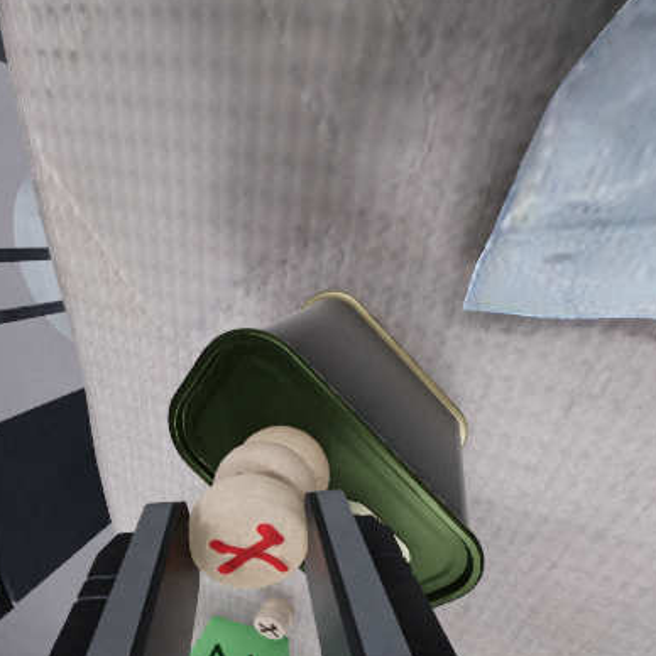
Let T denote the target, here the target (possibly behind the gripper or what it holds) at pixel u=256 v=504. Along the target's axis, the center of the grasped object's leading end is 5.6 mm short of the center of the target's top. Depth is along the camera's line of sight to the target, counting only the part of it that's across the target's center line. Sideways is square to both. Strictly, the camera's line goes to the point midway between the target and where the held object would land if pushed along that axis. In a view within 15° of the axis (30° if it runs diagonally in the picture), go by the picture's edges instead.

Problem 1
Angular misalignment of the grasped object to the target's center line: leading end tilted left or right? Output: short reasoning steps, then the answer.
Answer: Leading end at (248, 517)
10 mm back along its center line: (249, 549)
If it were straight, that would be at (228, 547)
The difference has a component of 18.7 px right
At about 5.14 px/mm, that's 18.7 / 5.14 = 3.6 mm
Its rear end leans asin(3.6 / 10) = 21° that way, so its leading end points left
So: Left
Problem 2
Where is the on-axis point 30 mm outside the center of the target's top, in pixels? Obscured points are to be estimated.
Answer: (186, 602)
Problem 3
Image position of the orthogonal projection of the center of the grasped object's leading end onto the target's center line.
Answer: (246, 518)
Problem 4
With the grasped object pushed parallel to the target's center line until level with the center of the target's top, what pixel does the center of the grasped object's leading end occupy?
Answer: (258, 503)
